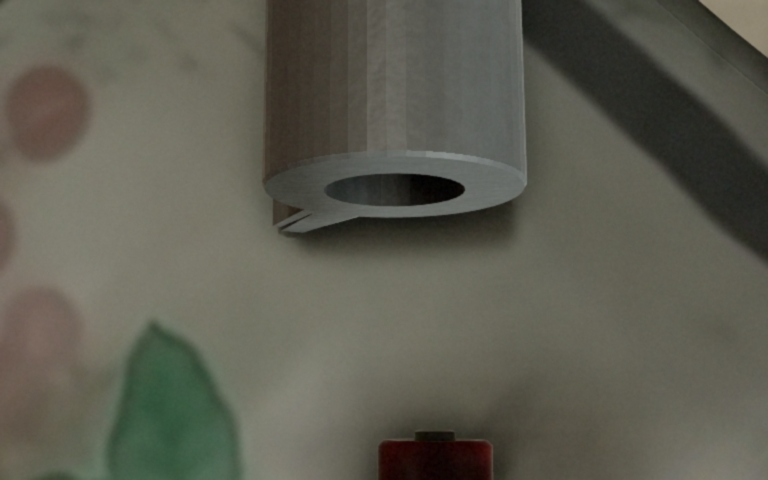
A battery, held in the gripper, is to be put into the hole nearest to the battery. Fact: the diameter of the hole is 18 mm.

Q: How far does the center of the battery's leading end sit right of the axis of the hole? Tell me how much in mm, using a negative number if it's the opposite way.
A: 4.8

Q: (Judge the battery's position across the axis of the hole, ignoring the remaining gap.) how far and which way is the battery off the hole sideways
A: 4.8 mm right
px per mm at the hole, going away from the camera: 1.8

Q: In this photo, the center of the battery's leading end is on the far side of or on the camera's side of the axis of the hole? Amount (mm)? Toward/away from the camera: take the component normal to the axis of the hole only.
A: 1.5 mm to the far side

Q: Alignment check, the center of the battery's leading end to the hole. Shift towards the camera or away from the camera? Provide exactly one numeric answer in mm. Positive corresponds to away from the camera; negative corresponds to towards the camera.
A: -1.5
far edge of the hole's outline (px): [395, 206]
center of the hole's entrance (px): [394, 191]
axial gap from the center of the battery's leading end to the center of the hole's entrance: 29.9 mm
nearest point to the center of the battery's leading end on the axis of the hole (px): [395, 430]

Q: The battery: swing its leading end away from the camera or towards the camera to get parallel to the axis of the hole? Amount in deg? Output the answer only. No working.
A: 0 degrees
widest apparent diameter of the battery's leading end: 108 px
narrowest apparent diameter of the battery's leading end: 3 px
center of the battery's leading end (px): [434, 429]
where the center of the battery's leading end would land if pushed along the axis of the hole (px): [431, 193]
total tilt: 0 degrees
